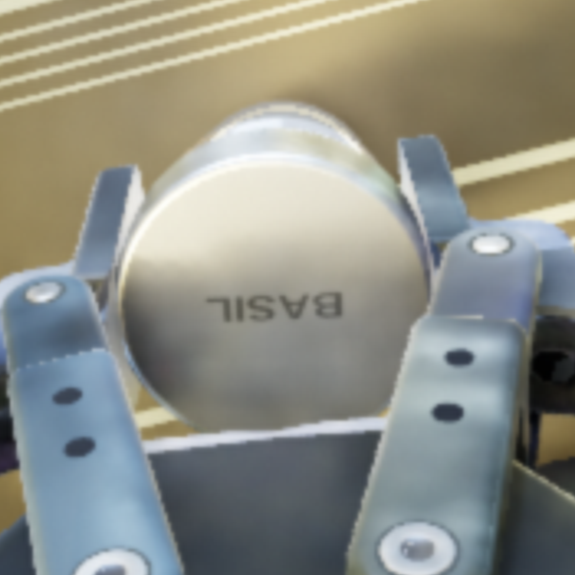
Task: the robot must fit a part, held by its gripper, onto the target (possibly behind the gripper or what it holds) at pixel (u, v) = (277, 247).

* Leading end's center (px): (275, 272)
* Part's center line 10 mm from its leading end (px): (274, 300)
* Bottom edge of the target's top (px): (276, 371)
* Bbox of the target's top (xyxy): [152, 122, 402, 368]
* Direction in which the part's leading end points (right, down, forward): [0.03, -0.35, 0.94]
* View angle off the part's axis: 23°
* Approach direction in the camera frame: [0.03, -0.14, 0.99]
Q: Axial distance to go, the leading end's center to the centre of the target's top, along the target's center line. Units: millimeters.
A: Hard to tell from nearly end-on: roughly 9 to 29 mm. A look from the side would help.
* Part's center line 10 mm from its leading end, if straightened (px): (274, 285)
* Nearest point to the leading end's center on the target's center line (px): (274, 272)
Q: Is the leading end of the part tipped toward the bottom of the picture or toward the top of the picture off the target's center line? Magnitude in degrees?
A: 12° up
